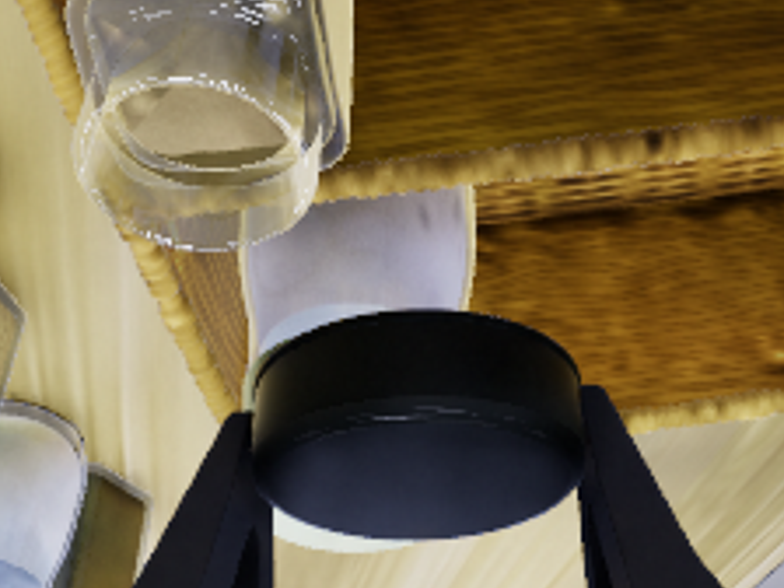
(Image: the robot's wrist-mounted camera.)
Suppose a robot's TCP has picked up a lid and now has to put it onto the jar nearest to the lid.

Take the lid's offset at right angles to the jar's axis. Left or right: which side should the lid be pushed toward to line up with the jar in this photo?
left

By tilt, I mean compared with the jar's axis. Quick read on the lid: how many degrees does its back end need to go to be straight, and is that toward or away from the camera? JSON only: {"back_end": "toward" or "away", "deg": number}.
{"back_end": "toward", "deg": 6}

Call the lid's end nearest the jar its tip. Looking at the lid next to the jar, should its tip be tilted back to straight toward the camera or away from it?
Its tip should be tilted back away from the camera.

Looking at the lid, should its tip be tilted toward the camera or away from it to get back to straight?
away

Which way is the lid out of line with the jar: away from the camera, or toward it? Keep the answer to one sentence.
It is out of line away from the camera.

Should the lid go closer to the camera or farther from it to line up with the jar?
Closer

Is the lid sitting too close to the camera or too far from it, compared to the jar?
Too far
